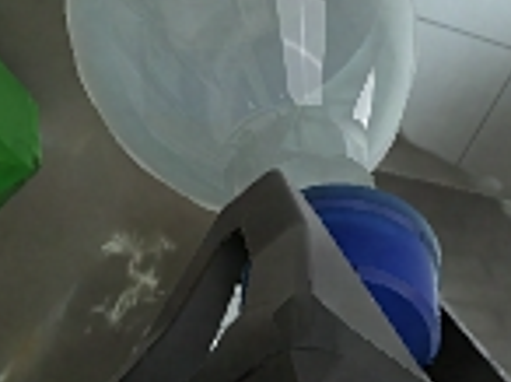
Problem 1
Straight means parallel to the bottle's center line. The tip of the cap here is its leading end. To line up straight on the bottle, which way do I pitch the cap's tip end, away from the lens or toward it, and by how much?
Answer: Toward the lens, 5°
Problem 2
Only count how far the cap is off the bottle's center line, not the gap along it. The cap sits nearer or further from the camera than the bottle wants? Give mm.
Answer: Nearer, 5.9 mm.
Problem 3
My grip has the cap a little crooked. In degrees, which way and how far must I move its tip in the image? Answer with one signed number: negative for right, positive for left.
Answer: 15°
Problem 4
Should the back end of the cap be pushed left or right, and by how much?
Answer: Right, 15°
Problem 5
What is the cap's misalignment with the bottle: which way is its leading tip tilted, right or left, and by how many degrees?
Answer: Right, 15 degrees
